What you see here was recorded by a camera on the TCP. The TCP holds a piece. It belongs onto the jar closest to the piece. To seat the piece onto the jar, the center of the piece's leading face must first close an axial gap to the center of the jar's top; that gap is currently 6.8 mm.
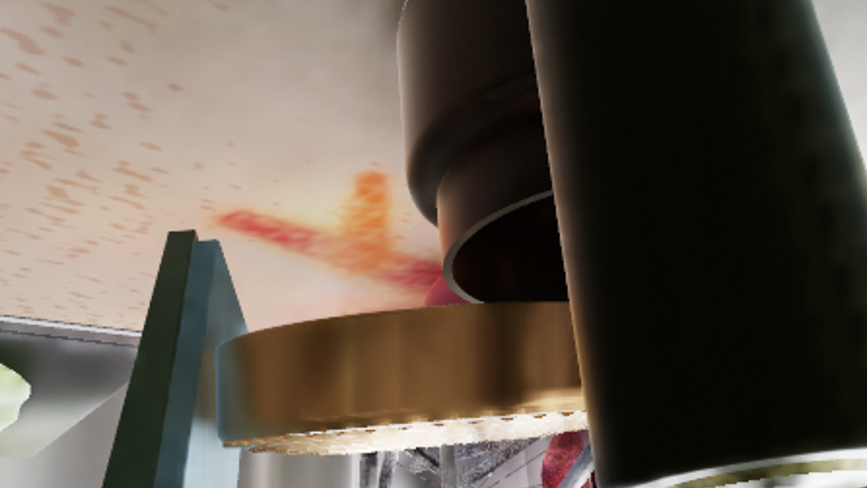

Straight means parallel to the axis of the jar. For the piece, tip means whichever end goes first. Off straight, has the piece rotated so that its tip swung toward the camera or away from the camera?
Toward the camera

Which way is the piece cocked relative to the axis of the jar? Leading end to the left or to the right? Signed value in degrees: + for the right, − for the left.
+1

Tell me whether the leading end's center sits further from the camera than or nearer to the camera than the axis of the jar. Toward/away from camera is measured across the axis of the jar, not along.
Further

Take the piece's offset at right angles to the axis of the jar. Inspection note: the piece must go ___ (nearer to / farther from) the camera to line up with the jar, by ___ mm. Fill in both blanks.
Nearer to, 3 mm
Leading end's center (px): (430, 336)
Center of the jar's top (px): (619, 256)
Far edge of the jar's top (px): (610, 314)
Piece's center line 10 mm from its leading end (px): (436, 413)
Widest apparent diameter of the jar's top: 363 px
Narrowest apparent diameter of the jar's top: 135 px
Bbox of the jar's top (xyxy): [444, 169, 804, 317]
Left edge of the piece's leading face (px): (228, 354)
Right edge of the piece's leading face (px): (638, 316)
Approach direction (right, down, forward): [-0.09, -0.90, 0.43]
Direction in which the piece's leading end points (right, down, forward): [-0.08, -0.97, 0.23]
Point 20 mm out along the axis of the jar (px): (645, 407)
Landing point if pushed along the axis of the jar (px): (427, 288)
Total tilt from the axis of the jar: 12 deg
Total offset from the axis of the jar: 26 mm
